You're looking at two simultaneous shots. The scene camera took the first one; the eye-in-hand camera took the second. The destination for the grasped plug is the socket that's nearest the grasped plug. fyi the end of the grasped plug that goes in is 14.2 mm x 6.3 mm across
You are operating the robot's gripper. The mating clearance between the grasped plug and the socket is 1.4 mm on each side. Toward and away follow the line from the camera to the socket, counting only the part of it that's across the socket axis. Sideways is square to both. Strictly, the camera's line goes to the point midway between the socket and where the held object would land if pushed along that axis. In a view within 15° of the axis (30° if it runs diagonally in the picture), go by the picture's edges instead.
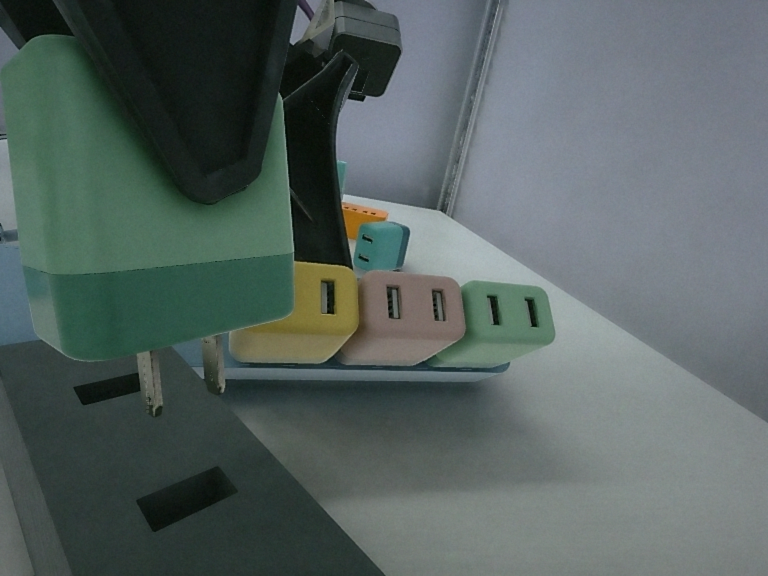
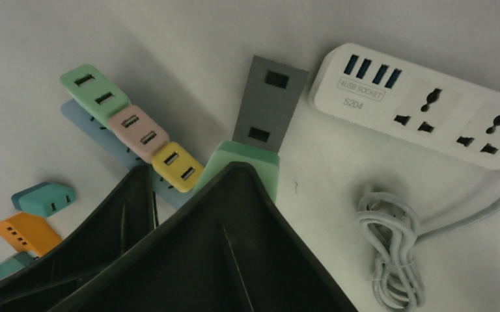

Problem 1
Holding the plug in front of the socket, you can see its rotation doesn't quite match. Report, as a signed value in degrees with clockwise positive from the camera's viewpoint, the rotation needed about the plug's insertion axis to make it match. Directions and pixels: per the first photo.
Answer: +3 degrees
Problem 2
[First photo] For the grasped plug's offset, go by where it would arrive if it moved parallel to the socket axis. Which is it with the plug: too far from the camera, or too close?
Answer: Too far from the camera, 6.3 mm.
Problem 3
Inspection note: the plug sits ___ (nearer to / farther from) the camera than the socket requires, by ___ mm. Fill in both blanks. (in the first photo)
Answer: Farther from, 6.3 mm
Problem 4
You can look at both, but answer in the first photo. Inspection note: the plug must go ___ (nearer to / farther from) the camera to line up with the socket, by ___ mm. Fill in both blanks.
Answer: Nearer to, 6.3 mm
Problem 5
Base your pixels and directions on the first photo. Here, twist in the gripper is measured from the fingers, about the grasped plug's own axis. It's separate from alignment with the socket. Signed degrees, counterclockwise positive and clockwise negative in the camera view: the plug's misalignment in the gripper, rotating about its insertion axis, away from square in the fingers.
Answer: 9°
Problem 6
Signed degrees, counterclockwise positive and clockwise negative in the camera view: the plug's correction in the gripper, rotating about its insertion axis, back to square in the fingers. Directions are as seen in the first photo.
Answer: -9°
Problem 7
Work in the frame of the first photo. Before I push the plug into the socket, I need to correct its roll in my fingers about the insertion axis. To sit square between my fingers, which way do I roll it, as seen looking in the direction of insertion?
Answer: Clockwise
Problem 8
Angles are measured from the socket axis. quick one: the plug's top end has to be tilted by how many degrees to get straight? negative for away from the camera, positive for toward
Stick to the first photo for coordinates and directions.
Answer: +12°
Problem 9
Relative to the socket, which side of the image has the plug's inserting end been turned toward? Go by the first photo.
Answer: Right
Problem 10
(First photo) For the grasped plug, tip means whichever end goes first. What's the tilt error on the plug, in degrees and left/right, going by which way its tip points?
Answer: 8° right
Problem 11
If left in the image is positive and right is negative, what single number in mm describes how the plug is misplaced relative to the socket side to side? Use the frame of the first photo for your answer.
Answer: +1.7 mm
